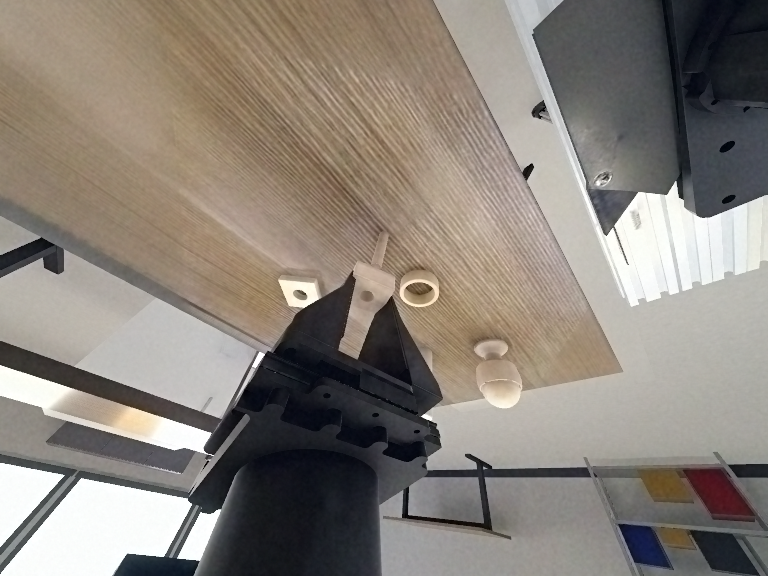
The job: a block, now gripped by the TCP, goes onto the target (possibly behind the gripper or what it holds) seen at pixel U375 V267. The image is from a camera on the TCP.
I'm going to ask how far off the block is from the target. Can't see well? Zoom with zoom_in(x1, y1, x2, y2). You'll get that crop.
zoom_in(320, 220, 420, 320)
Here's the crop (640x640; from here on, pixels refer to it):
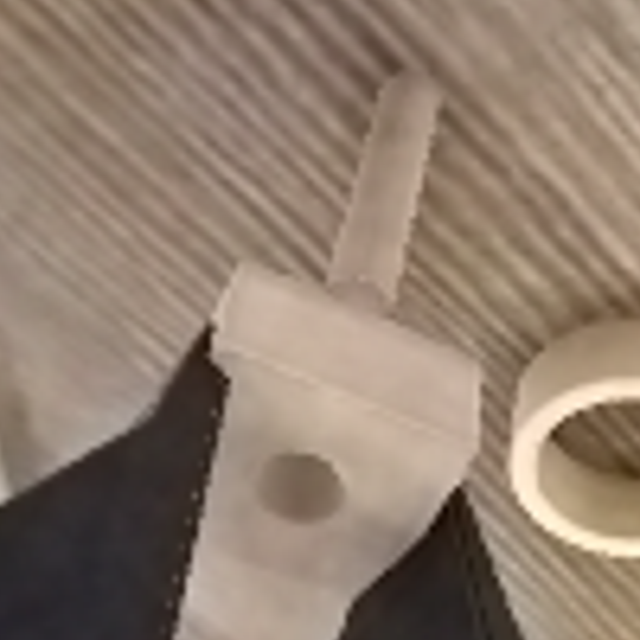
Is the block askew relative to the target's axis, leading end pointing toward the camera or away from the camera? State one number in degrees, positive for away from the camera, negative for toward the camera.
3
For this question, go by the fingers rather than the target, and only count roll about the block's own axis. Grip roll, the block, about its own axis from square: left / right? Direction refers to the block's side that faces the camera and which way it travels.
Left
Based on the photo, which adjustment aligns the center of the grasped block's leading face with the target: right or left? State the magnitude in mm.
Right, 2 mm
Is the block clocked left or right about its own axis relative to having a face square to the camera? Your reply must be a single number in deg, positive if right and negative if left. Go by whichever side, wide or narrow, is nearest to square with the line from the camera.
14
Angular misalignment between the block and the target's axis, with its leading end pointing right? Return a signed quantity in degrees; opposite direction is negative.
-2
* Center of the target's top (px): [355, 305]
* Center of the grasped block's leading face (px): [318, 398]
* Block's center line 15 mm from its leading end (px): [301, 484]
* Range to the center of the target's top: 18.1 cm
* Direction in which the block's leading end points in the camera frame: [0.08, -0.64, 0.76]
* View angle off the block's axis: 40°
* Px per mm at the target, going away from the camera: 6.4
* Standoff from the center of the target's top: 15 mm
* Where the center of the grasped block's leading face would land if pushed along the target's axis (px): [338, 320]
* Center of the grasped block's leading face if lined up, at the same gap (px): [335, 383]
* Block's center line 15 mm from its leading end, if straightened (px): [294, 488]
